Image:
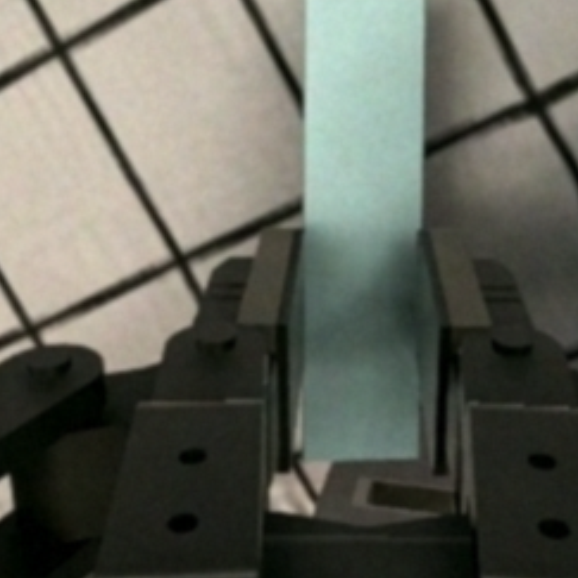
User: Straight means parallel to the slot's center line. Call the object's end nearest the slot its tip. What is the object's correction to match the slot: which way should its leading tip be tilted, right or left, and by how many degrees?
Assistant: Left, 1.7 degrees
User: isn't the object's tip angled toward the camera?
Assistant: yes
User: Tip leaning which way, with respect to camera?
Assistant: Toward the camera.
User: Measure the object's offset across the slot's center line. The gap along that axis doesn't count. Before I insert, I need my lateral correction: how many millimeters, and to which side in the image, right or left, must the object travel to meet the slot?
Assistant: 12.9 mm, right
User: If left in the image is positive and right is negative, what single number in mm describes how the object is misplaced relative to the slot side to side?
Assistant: +12.9 mm
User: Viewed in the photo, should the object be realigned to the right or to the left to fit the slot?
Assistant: Right
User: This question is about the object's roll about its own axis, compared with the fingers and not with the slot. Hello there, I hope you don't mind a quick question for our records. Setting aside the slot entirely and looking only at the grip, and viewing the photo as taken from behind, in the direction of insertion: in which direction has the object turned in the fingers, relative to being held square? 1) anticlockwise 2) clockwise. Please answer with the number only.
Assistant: 1
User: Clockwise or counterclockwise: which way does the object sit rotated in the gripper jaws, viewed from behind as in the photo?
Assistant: Counterclockwise
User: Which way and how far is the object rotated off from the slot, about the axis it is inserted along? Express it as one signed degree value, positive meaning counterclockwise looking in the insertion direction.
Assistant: +16.4°
